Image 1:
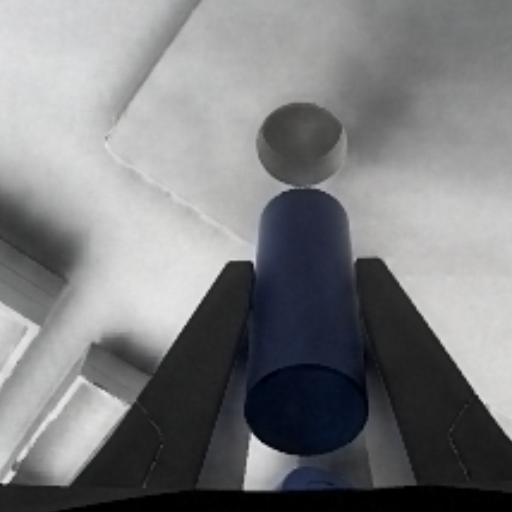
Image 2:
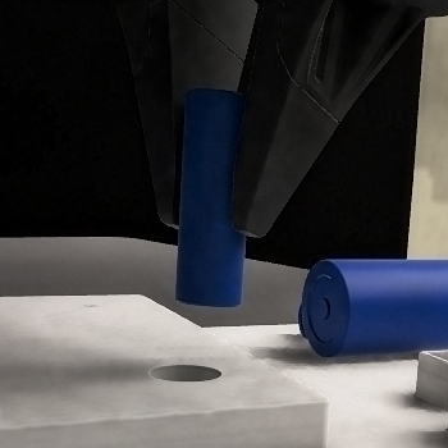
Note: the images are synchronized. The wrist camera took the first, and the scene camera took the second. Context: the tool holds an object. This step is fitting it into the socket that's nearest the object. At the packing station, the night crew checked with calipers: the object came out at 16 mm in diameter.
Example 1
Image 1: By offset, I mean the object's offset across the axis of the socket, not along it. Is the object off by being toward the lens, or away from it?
Away from the lens, 10 mm.
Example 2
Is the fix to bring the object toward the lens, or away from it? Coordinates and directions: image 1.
Toward the lens, 10 mm.
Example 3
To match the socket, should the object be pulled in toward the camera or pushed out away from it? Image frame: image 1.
Pulled in
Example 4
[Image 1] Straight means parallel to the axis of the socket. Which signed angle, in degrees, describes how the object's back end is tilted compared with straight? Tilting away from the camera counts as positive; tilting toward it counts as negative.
+4°
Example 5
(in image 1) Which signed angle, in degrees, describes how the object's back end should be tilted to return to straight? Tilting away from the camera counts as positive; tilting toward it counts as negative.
-4°
